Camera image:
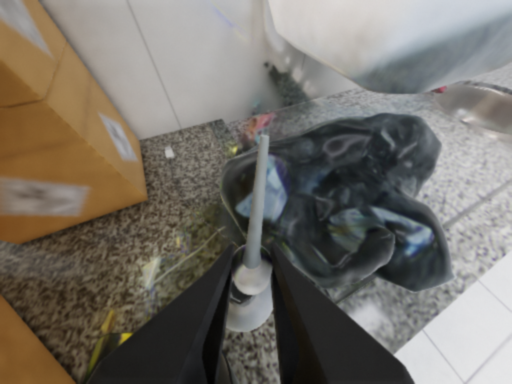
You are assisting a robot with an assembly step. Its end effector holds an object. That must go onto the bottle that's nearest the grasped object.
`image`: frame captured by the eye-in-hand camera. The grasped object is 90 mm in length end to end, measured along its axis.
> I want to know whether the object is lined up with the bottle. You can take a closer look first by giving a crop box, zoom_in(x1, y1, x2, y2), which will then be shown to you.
zoom_in(180, 220, 310, 350)
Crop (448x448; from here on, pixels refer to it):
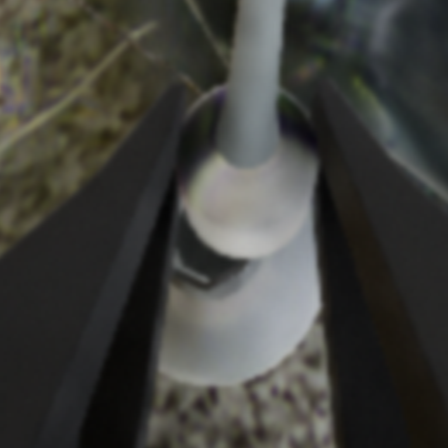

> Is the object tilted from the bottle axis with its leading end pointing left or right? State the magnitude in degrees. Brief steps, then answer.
Leading end at (247,184)
50 mm back along its center line: (247,54)
If it were straight, that would be at (243,131)
The difference has a component of 3.0 px right
At about 7.86 px/mm, that's 3.0 / 7.86 = 0.4 mm
Its rear end leans asin(0.4 / 50) = 0° that way
Answer: 0°

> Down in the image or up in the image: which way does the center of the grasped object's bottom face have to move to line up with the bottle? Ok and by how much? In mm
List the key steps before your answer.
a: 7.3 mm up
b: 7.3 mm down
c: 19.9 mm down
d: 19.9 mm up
Leading end at (247,184), bottle at (206,229)
Gap along the axis ≈ 4.6 mm
Pushed straight on, it lands at (247,187)
Its miss has a component of 41.8 px up in the image
Scale that way ≈ 5.69 px/mm
Offset = 41.8 / 5.69 = 7.3 mm
Answer: b

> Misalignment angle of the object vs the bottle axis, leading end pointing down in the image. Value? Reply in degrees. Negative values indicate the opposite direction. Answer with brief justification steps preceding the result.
Leading end at (247,184)
50 mm back along its center line: (247,54)
If it were straight, that would be at (243,131)
The difference has a component of 79.3 px up in the image
At about 8.0 px/mm, that's 79.3 / 8.0 = 9.9 mm
Its rear end leans asin(9.9 / 50) = 11° that way, so its leading end points down in the image
Answer: 11
